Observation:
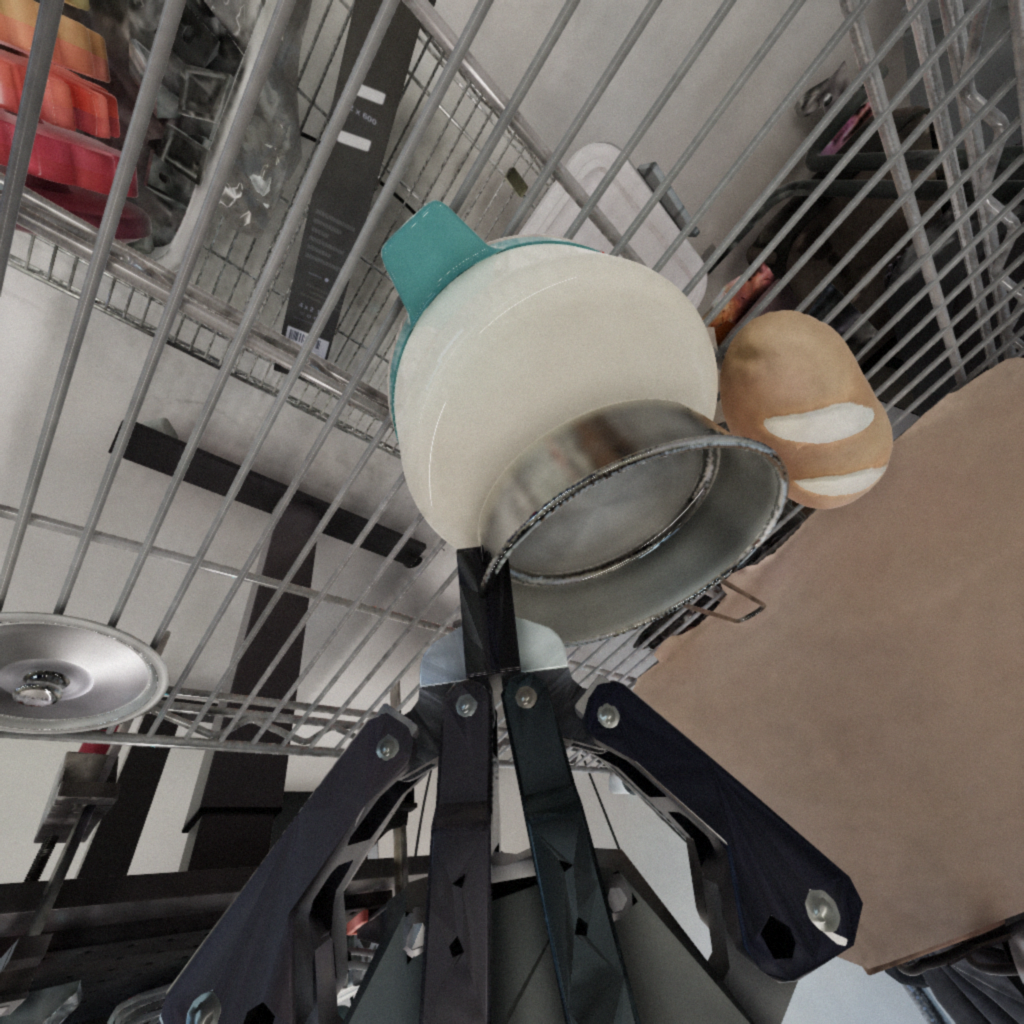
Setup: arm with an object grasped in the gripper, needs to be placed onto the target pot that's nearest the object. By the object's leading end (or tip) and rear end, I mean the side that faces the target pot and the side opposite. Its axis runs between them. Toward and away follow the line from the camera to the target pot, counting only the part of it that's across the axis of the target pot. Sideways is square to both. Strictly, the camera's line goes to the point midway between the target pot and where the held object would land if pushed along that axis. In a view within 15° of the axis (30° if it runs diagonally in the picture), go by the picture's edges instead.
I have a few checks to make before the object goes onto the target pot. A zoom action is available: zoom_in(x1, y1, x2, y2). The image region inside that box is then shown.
zoom_in(270, 220, 870, 820)
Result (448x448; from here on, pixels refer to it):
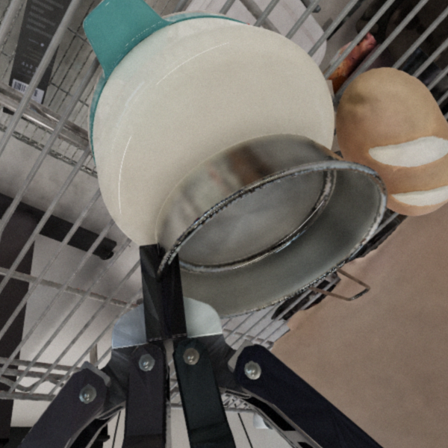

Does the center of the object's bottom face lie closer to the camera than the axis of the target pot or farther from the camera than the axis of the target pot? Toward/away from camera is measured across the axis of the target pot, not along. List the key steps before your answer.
Leading end at (244, 211), target pot at (229, 175)
Gap along the axis ≈ 12.8 mm
Pushed straight on, it lands at (233, 197)
Its miss has a component of 20.1 px farther from the camera
Scale that way ≈ 1.57 px/mm
Offset = 20.1 / 1.57 = 12.8 mm
Final answer: farther

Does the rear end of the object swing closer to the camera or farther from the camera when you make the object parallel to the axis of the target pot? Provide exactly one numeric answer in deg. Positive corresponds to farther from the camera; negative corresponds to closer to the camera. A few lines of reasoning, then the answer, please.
Leading end at (244, 211)
20 mm back along its center line: (263, 244)
If it were straight, that would be at (264, 238)
The difference has a component of 5.2 px farther from the camera
At about 1.52 px/mm, that's 5.2 / 1.52 = 3.4 mm
Its rear end leans asin(3.4 / 20) = 10° that way, so its leading end points closer to the camera
Final answer: -10

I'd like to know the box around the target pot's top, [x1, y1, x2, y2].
[113, 47, 332, 260]

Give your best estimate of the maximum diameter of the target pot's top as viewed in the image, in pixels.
241 px

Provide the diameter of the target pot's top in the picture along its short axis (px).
189 px

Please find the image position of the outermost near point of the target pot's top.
(157, 82)

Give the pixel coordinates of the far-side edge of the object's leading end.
(273, 244)

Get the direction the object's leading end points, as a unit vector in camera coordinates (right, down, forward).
[-0.29, -0.72, 0.63]

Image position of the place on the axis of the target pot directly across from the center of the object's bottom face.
(240, 188)
